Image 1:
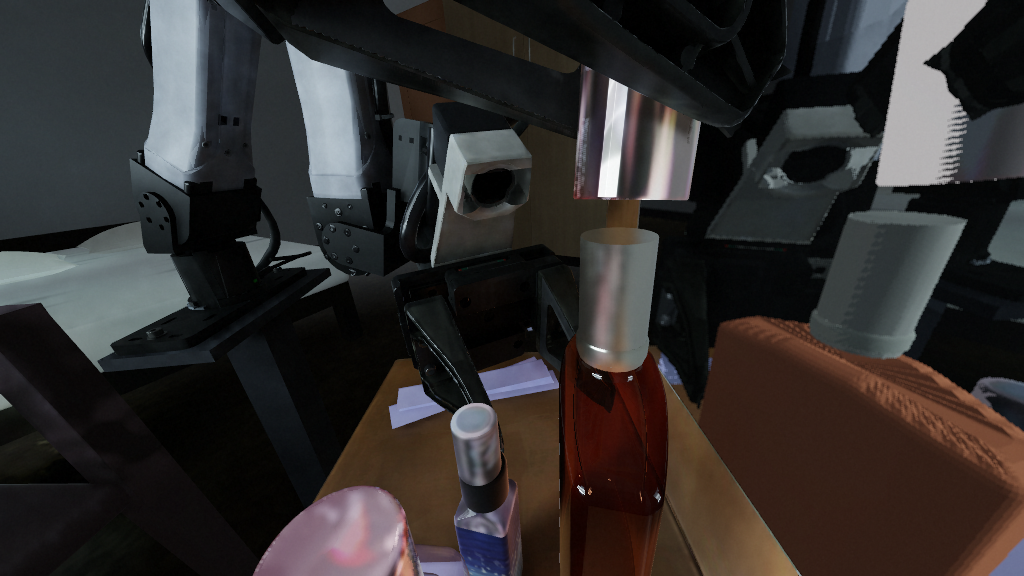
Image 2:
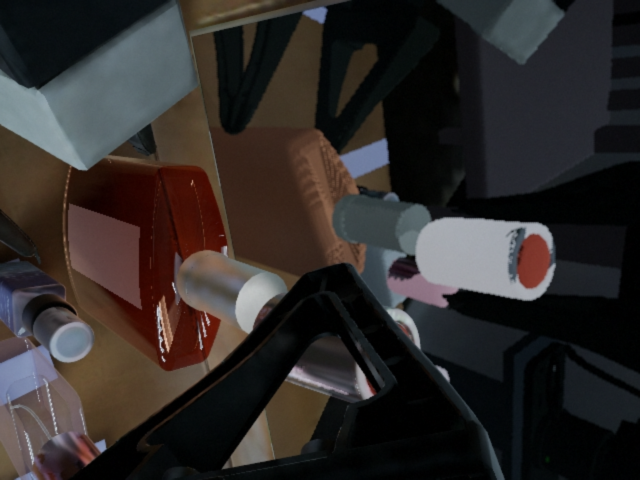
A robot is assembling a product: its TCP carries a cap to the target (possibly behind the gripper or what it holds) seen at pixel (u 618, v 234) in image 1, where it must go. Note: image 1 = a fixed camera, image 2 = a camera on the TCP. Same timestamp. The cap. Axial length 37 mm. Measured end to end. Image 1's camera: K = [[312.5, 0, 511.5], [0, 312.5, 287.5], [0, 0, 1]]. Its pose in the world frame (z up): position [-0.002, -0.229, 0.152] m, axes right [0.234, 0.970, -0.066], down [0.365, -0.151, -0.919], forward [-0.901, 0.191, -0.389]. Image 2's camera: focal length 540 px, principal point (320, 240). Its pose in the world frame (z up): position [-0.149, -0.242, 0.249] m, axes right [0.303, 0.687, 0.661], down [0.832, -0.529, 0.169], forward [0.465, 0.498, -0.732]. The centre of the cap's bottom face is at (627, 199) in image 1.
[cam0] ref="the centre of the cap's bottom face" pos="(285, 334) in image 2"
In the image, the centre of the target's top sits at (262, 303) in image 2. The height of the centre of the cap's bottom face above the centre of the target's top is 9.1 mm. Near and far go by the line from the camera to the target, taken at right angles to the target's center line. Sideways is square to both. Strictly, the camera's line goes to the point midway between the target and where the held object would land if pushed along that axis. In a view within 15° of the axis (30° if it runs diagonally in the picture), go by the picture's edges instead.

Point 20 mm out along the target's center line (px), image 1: (624, 144)
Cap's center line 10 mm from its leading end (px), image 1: (633, 148)
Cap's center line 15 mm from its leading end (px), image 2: (324, 343)
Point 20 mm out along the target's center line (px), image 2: (309, 324)
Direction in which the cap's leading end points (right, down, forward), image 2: [-0.69, -0.03, 0.72]
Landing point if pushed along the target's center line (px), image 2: (265, 324)
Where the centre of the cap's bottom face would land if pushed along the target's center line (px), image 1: (624, 241)

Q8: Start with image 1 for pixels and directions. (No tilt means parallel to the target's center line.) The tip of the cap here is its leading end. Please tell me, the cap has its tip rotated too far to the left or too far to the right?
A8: Too far to the left.

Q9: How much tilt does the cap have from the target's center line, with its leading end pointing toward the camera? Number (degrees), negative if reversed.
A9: 8

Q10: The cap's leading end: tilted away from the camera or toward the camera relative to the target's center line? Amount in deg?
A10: 8° toward

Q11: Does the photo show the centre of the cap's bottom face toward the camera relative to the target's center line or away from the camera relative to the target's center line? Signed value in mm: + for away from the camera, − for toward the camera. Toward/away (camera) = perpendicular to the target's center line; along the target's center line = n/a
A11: -6.1

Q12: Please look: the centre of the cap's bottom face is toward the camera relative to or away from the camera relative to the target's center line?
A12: Toward

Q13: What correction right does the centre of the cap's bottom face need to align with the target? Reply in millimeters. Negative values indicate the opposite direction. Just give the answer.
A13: -1.5

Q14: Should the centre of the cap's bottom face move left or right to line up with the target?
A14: Left
